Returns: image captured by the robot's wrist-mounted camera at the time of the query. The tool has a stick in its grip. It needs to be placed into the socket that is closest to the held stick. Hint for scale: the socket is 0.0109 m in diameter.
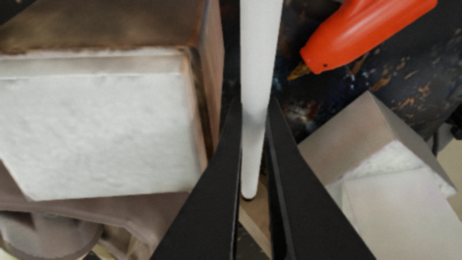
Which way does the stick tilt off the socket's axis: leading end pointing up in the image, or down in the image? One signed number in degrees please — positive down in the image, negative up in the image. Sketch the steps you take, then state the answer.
Leading end at [248, 191]
50 mm back along its center line: [250, 167]
If it were straight, that would be at [254, 172]
The difference has a component of 4.2 px up in the image
At about 1.72 px/mm, that's 4.2 / 1.72 = 2.4 mm
Its back end leans asin(2.4 / 50) = 3° that way, so its leading end points down in the image
So: 3
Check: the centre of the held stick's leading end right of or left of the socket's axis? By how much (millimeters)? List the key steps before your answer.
Leading end at [248, 191], socket at [248, 194]
Gap along the axis ≈ 9.5 mm
Pushed straight in, it lands at [248, 194]
Its miss has a component of 0.2 px left
Scale that way ≈ 1.39 px/mm
Offset = 0.2 / 1.39 = 0.1 mm
So: Left, 0.1 mm
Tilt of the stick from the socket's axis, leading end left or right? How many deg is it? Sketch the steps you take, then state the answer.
Leading end at [248, 191]
50 mm back along its center line: [250, 167]
If it were straight, that would be at [254, 172]
The difference has a component of 4.3 px left
At about 1.78 px/mm, that's 4.3 / 1.78 = 2.4 mm
Its back end leans asin(2.4 / 50) = 3° that way, so its leading end points right
So: Right, 3°
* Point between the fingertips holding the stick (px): [254, 104]
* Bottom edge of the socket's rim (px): [248, 202]
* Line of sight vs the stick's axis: 15°
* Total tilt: 4°
